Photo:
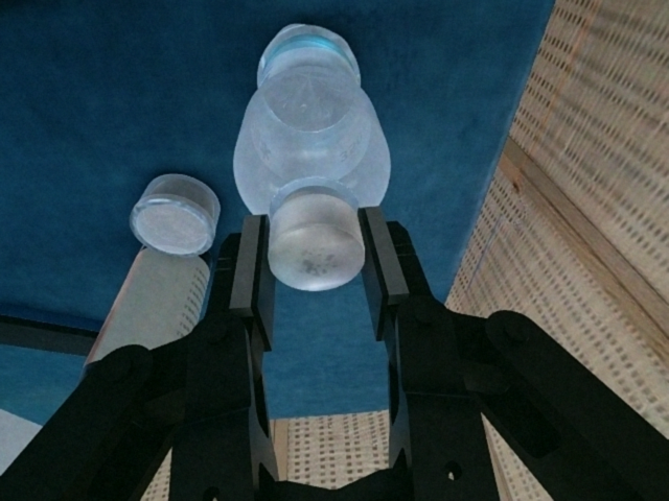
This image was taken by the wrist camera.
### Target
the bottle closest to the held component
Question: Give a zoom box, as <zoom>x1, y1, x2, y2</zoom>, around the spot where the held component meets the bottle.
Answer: <zoom>230, 100, 400, 270</zoom>
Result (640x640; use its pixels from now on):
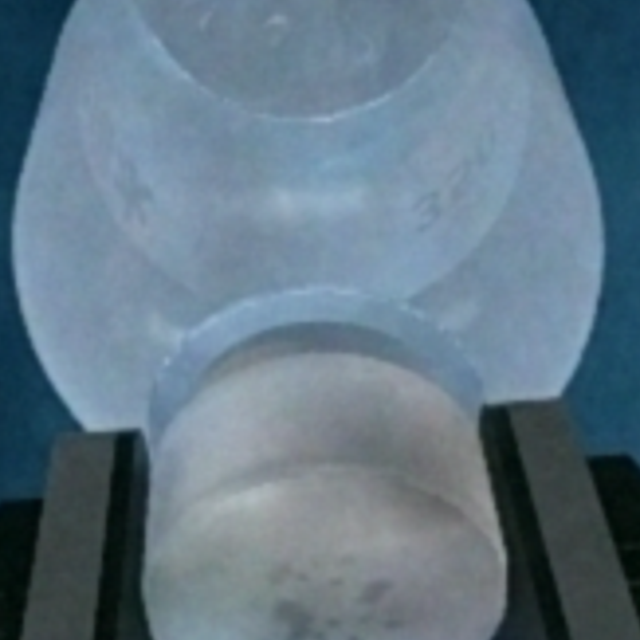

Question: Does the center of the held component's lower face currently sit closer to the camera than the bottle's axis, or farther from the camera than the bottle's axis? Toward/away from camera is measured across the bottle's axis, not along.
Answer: Farther

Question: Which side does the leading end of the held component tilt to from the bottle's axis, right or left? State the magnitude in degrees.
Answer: 1° left

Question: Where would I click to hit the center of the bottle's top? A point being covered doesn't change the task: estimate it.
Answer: (320, 437)

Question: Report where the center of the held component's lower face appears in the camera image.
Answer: (320, 487)

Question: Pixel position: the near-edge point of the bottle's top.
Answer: (314, 290)

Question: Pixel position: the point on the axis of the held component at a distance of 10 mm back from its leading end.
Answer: (325, 567)

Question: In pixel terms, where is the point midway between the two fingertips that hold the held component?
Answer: (323, 543)

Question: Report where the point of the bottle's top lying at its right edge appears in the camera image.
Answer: (490, 431)

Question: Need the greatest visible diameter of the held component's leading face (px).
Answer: 335

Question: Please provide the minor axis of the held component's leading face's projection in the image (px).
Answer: 248

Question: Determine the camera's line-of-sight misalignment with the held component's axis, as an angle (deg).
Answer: 42

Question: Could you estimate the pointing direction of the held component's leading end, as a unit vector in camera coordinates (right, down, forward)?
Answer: [-0.09, -0.72, 0.69]

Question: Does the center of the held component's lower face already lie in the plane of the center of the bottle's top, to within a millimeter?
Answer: No

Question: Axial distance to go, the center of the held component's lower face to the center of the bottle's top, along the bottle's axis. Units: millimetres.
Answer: 4.6 mm

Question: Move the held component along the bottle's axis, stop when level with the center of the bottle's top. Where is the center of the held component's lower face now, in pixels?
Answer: (318, 454)

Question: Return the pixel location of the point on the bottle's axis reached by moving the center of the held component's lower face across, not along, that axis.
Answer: (321, 470)

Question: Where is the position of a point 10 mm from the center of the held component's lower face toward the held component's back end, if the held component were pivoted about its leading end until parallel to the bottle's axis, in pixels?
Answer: (323, 567)
